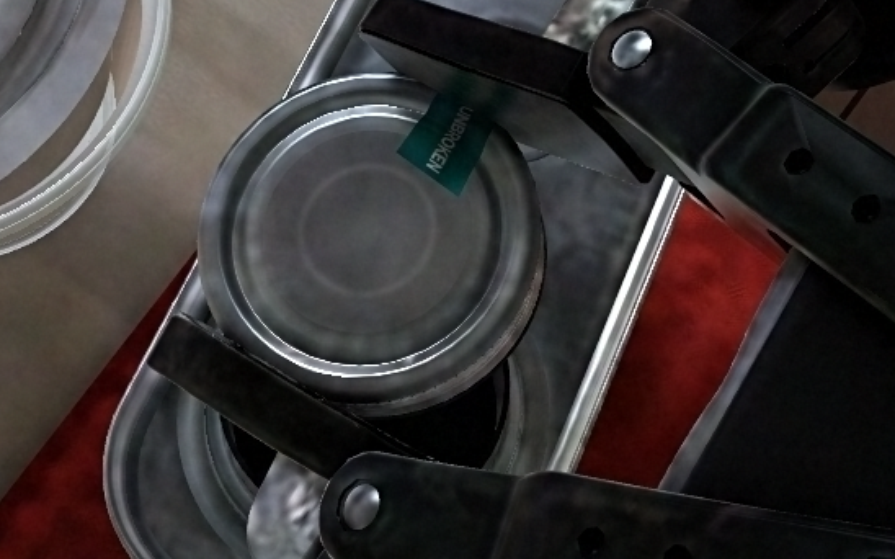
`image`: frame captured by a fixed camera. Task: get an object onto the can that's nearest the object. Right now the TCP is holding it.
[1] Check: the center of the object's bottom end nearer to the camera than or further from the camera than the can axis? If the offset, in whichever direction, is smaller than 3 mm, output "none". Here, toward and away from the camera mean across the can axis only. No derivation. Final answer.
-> further
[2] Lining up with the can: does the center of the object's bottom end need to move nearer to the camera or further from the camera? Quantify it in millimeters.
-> nearer, 15 mm
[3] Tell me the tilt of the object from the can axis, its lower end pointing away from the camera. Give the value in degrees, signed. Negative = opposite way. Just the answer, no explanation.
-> 2.3
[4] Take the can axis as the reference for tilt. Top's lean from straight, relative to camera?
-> 2.3° toward the camera.
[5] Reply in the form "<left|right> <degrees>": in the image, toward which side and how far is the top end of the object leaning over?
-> left 10.1
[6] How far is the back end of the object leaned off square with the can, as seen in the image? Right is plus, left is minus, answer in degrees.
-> -10.1°
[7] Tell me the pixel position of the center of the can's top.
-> (365,382)
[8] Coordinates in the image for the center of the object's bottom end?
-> (384,258)
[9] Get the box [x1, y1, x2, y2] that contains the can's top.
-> [217, 246, 509, 527]
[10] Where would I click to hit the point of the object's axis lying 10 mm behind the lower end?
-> (371,235)
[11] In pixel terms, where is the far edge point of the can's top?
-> (365,244)
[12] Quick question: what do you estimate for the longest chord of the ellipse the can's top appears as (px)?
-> 295 px
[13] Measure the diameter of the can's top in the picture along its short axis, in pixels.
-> 281 px
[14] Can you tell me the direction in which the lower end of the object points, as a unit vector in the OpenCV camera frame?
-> [0.05, 0.33, 0.94]
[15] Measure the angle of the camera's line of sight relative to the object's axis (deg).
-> 19.2°
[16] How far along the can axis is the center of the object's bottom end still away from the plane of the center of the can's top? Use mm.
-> Unclear when looking along the axis: probably 0 to 19 mm. A look from the side would settle it.
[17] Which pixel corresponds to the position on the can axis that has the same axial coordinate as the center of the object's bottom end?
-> (365,371)
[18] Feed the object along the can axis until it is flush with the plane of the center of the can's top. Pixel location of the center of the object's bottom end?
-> (384,271)
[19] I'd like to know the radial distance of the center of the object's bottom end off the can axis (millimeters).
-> 15 mm
